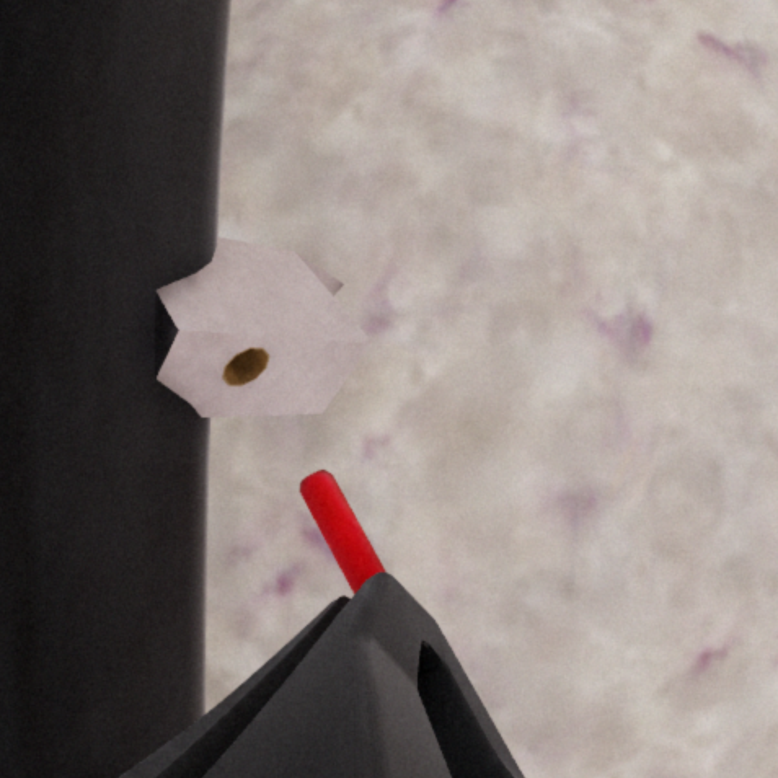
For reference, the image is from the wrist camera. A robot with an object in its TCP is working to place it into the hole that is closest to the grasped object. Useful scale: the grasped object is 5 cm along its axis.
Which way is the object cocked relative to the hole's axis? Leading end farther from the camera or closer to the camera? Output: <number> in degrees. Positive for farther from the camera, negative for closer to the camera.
-12
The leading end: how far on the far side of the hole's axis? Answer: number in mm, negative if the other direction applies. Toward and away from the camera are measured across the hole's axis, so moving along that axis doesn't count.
+2.9
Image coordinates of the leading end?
(311, 474)
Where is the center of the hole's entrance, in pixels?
(246, 367)
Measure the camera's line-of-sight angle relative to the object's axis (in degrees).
77°
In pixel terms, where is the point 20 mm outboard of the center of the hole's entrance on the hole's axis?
(298, 448)
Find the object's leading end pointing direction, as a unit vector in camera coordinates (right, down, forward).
[-0.44, -0.80, 0.41]
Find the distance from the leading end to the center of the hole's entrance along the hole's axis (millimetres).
23.7 mm
